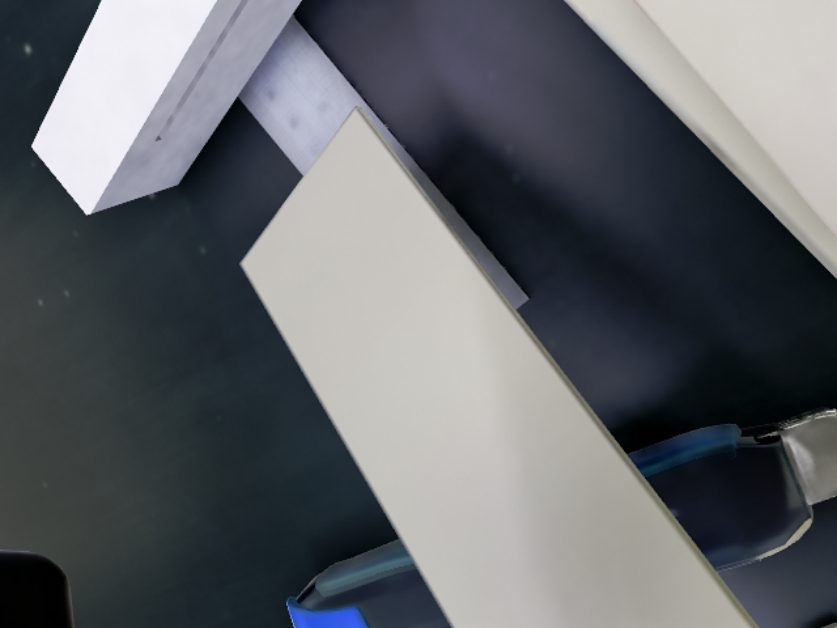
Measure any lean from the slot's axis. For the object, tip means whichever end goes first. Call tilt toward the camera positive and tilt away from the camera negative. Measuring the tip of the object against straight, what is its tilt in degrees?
-24°
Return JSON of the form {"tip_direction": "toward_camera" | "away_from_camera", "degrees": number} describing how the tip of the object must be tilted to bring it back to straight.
{"tip_direction": "toward_camera", "degrees": 24}
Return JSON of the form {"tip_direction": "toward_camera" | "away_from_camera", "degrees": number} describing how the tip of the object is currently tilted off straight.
{"tip_direction": "away_from_camera", "degrees": 24}
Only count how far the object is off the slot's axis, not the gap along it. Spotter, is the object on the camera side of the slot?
No
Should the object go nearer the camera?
Yes
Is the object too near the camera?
No
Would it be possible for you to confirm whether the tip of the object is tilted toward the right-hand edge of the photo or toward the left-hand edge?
It is tilted toward the right-hand edge.
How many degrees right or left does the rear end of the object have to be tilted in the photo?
5° right.
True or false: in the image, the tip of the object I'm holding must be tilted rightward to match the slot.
False
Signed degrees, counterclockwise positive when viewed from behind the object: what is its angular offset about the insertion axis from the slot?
-11
